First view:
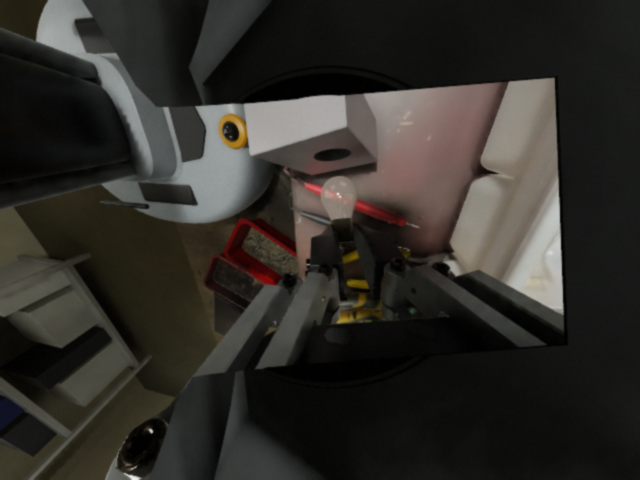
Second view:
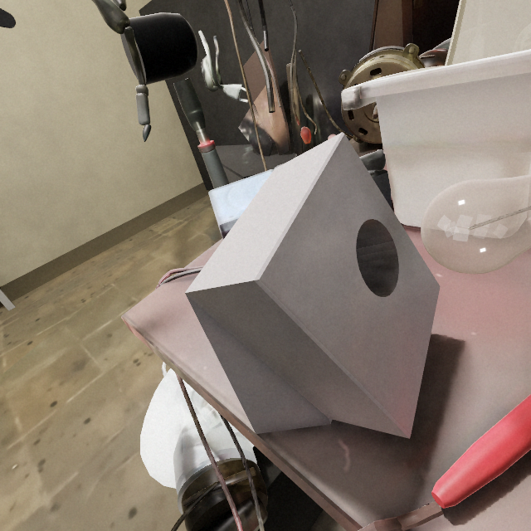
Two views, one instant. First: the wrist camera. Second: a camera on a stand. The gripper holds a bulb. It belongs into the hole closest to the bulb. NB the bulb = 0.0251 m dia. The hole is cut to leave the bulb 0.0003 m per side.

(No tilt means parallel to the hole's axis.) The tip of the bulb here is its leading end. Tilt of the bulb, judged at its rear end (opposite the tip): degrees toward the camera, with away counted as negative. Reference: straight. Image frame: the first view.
8°
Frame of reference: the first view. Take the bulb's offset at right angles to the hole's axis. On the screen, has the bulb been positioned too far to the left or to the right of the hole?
It has been positioned too far to the right.
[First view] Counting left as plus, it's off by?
-2 mm
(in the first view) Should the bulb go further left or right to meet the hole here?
left
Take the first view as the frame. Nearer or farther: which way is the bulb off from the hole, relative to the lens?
Nearer
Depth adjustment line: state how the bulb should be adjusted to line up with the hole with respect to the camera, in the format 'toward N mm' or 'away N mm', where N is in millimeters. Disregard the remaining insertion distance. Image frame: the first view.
away 1 mm
